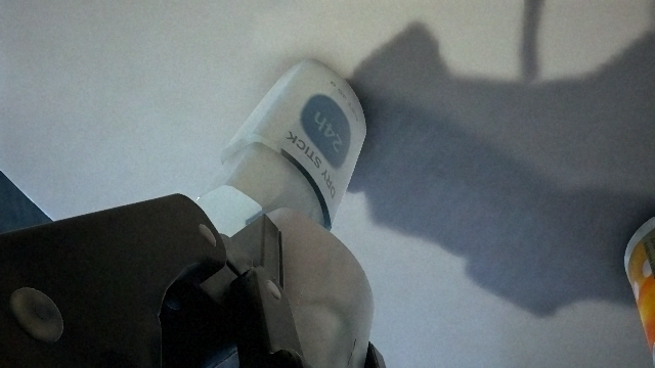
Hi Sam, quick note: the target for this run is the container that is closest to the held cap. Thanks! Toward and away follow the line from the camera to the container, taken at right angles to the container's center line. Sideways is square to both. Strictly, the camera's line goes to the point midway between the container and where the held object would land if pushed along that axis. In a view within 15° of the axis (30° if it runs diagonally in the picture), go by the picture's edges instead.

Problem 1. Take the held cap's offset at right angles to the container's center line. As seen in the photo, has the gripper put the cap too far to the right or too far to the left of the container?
It has put it too far to the right.
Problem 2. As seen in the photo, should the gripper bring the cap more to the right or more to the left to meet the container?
It should bring it more to the left.
